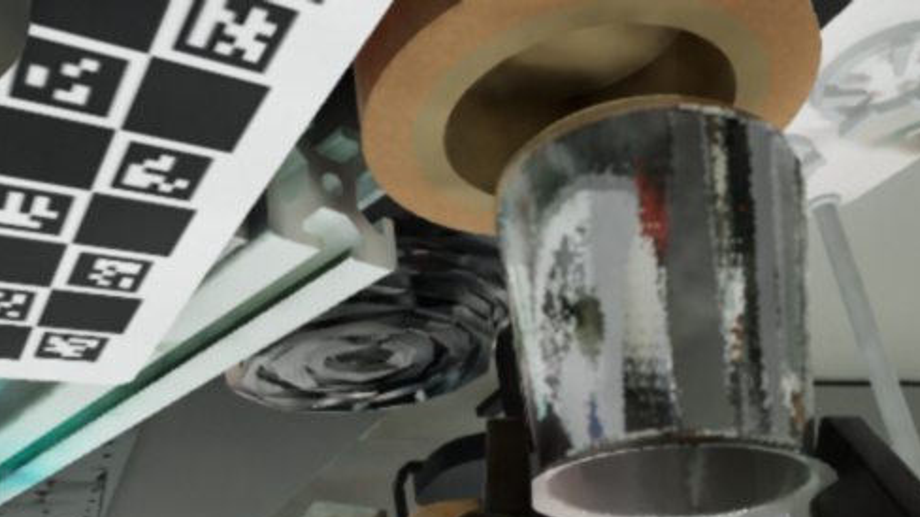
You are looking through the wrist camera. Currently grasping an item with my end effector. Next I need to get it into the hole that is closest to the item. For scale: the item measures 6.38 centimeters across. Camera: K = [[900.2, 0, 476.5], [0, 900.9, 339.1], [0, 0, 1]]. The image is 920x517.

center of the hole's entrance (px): (588, 126)
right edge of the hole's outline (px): (737, 85)
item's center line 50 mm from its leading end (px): (660, 401)
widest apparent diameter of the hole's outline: 300 px
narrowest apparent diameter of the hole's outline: 167 px
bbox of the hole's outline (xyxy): [443, 23, 736, 203]
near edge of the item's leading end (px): (627, 91)
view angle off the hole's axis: 57°
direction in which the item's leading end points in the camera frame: [0.01, -0.90, 0.43]
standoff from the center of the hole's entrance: 1.7 cm
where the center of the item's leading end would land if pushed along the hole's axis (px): (626, 116)
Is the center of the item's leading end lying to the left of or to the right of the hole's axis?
right
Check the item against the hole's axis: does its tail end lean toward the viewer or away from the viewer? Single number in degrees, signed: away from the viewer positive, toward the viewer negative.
-6
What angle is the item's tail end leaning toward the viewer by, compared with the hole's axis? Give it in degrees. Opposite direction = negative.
+6
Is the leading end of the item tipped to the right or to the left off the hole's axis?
right
